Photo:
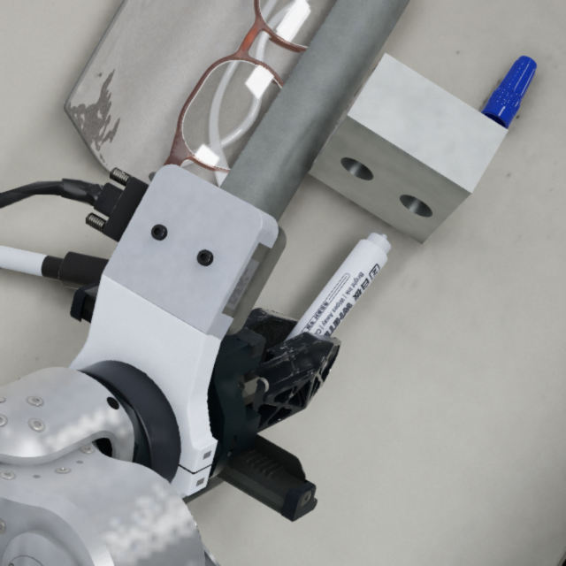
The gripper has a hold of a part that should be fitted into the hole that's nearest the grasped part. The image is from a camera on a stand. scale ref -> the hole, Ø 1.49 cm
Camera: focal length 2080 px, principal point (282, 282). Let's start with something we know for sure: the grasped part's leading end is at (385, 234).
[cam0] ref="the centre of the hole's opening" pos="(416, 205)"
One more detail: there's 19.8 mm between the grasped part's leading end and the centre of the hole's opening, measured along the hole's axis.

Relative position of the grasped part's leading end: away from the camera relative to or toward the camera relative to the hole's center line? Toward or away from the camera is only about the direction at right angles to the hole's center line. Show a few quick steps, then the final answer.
Leading end at (385, 234), hole at (416, 205)
Gap along the axis ≈ 19.8 mm
Pushed straight in, it lands at (409, 194)
Its miss has a component of 6.1 px toward the camera
Scale that way ≈ 0.96 px/mm
Offset = 6.1 / 0.96 = 6.4 mm
Answer: toward
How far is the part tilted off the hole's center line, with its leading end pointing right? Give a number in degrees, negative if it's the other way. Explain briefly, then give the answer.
Leading end at (385, 234)
30 mm back along its center line: (342, 292)
If it were straight, that would be at (348, 296)
The difference has a component of 7.9 px left
At about 2.57 px/mm, that's 7.9 / 2.57 = 3.1 mm
Its back end leans asin(3.1 / 30) = 6° that way, so its leading end points right
Answer: 6
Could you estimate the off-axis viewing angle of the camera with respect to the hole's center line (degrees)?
68°
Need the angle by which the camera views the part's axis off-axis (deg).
69°
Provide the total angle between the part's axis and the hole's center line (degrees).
6°
